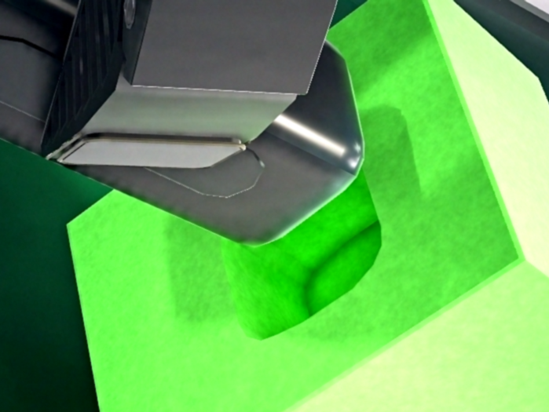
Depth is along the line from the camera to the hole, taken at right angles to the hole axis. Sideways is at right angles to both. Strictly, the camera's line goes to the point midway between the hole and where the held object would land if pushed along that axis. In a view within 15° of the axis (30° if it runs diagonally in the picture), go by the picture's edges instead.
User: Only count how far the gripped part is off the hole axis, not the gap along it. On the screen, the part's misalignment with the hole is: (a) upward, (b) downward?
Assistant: (a) upward
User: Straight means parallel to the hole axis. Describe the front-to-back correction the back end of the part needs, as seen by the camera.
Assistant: Leaning toward the camera
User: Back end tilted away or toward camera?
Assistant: away
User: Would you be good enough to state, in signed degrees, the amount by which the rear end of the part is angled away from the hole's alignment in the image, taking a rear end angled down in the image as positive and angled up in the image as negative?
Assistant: +7.8°
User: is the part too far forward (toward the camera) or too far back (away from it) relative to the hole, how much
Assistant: too far forward, 7.2 mm
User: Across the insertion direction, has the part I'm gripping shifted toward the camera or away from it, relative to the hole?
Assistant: It has shifted toward the camera.
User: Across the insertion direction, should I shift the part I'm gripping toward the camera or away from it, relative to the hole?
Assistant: I should shift it away from the camera.
